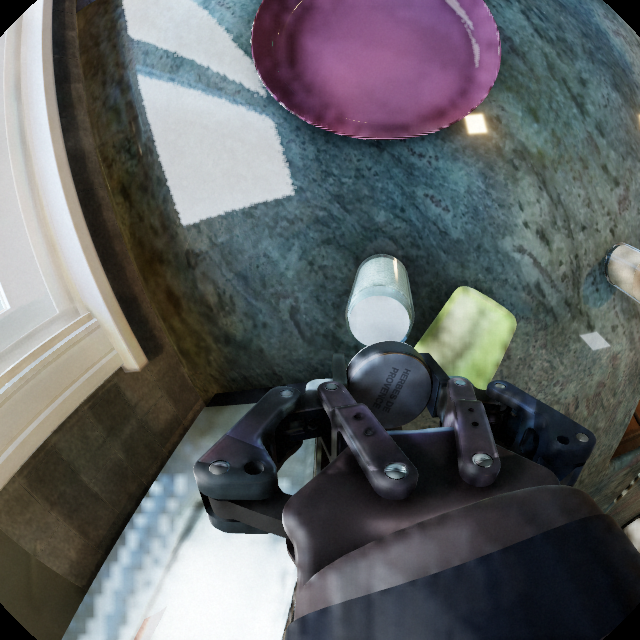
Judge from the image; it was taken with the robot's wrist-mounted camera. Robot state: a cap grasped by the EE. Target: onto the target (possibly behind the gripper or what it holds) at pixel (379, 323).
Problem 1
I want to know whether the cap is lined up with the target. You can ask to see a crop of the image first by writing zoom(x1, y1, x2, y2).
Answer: zoom(300, 260, 480, 440)
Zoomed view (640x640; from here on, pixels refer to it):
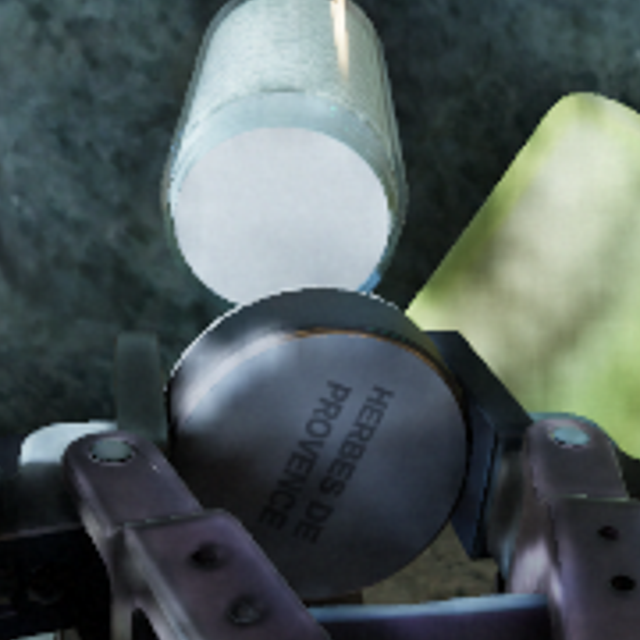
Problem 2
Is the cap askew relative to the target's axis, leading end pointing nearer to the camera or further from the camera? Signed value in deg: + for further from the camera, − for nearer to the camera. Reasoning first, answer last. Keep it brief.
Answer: Leading end at [305, 426]
10 mm back along its center line: [316, 458]
If it were straight, that would be at [303, 470]
The difference has a component of 10.7 px nearer to the camera
At about 5.35 px/mm, that's 10.7 / 5.35 = 2.0 mm
Its tail end leans asin(2.0 / 10) = 12° that way, so its leading end points further from the camera
=> 12
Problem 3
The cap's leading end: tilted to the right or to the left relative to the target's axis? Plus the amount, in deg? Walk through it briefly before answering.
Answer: Leading end at [305, 426]
10 mm back along its center line: [316, 458]
If it were straight, that would be at [303, 470]
The difference has a component of 11.7 px to the right
At about 7.05 px/mm, that's 11.7 / 7.05 = 1.7 mm
Its tail end leans asin(1.7 / 10) = 10° that way, so its leading end points to the left
=> left, 10°
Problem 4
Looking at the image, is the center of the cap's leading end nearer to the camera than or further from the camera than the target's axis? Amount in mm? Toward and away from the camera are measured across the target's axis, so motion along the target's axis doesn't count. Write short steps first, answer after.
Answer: Leading end at [305, 426], target at [281, 227]
Gap along the axis ≈ 33.8 mm
Pushed straight on, it lands at [309, 305]
Its miss has a component of 77.7 px further from the camera
Scale that way ≈ 5.03 px/mm
Offset = 77.7 / 5.03 = 15.4 mm
=> further, 15.4 mm
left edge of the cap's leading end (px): [154, 429]
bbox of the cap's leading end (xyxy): [157, 284, 449, 551]
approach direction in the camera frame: [0.21, -0.46, 0.87]
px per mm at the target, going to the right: 5.9
